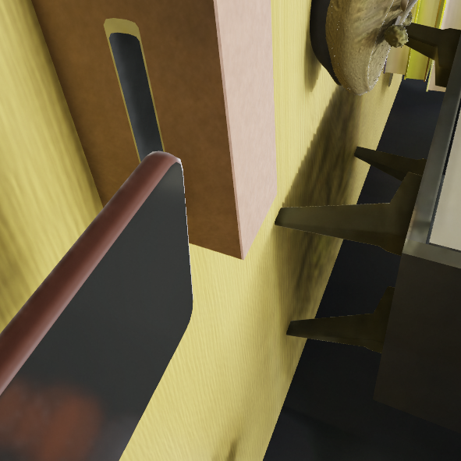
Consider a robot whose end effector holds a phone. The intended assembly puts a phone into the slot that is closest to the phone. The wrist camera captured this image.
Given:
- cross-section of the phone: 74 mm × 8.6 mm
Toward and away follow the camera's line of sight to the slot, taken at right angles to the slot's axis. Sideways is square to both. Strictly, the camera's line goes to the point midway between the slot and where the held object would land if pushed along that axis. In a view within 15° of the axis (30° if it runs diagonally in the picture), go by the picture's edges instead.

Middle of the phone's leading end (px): (179, 235)
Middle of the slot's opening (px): (144, 127)
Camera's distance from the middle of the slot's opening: 20.0 cm
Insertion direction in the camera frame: [0.46, -0.65, 0.61]
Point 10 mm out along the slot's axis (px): (130, 145)
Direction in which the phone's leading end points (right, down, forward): [0.42, -0.56, 0.72]
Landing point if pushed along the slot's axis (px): (217, 172)
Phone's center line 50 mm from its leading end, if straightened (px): (95, 372)

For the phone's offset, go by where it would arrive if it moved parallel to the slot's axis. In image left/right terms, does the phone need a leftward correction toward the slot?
Yes

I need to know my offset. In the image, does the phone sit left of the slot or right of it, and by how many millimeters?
Right of it, 30.7 mm

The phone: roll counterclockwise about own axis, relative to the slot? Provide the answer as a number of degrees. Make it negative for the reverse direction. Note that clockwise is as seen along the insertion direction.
-1

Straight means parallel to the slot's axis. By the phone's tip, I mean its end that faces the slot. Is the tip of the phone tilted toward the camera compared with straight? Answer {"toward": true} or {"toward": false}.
{"toward": false}

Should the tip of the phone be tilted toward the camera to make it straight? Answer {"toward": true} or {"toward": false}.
{"toward": true}
